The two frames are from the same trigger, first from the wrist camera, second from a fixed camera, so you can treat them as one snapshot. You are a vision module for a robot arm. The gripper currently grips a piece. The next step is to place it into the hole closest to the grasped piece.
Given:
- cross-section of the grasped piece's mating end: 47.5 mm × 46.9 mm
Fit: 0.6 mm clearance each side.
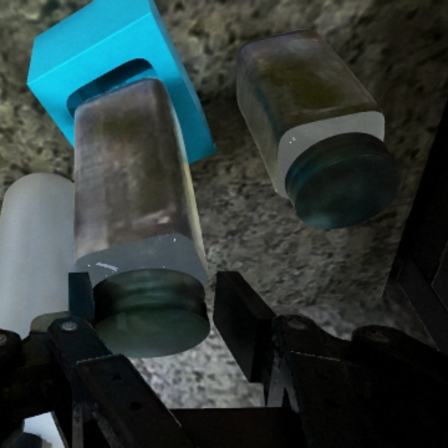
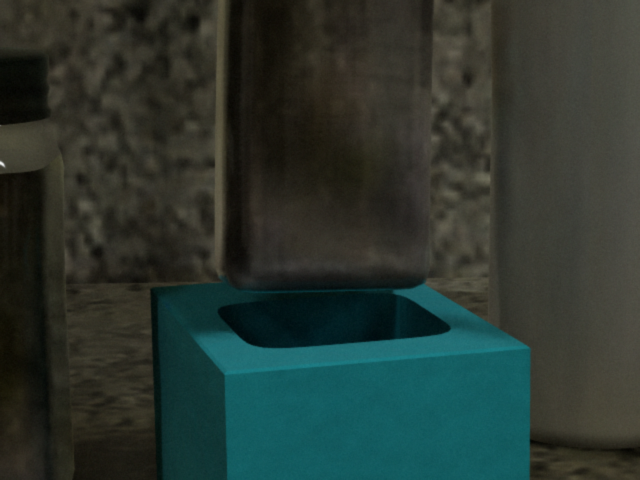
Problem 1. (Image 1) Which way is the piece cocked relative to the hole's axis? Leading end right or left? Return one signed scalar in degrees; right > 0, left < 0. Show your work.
Leading end at [128, 120]
50 mm back along its center line: [138, 195]
If it were straight, that would be at [136, 185]
The difference has a component of 0.8 px right
At about 2.3 px/mm, that's 0.8 / 2.3 = 0.3 mm
Its tail end leans asin(0.3 / 50) = 0° that way
So: 0
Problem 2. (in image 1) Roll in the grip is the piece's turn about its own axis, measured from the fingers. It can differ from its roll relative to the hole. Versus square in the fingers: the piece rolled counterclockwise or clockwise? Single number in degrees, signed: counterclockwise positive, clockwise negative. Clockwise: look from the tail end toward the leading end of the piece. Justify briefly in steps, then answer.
Across its leading end, its midline runs from [88, 135] to [172, 105]
Square in the fingers, that would run from [84, 121] to [173, 120]
So it's rolled about 26° counterclockwise
So: 26
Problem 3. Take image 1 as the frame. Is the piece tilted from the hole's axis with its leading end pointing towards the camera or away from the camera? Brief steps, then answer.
If it were straight, the piece would be seen about 33° from end-on
It's seen about 41° from end-on
Its tail end leans 41 - 33 = 8° away from the camera, so its leading end points towards the camera
So: Towards
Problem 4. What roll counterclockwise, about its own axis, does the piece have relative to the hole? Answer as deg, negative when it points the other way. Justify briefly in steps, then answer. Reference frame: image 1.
Across its leading end, its midline runs from [88, 135] to [172, 105]
Matched to the hole, that would run from [90, 138] to [170, 101]
So it's rolled about 6° clockwise
So: -6
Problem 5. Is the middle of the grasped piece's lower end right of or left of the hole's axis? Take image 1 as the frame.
Right
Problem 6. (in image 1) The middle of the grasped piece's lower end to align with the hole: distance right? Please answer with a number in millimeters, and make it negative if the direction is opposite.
-2.6
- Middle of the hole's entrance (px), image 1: [122, 112]
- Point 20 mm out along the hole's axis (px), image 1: [125, 134]
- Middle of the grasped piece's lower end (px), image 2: [319, 284]
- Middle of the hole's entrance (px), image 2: [330, 318]
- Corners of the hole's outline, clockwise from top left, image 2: [208, 305], [397, 290], [464, 333], [253, 351]
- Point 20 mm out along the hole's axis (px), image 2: [329, 235]
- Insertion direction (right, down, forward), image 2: [0.02, 0.98, 0.18]
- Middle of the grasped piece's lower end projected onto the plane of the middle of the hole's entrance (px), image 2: [319, 318]
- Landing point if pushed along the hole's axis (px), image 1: [127, 112]
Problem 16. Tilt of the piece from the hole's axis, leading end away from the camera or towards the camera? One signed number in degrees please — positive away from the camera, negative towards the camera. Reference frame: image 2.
-7
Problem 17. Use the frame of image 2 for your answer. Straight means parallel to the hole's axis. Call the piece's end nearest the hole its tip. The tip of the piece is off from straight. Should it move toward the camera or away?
away
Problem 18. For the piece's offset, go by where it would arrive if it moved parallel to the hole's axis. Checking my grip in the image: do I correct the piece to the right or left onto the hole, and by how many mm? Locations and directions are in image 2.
Right, 2.6 mm
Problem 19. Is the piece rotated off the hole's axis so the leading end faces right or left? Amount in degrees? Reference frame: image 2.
0°
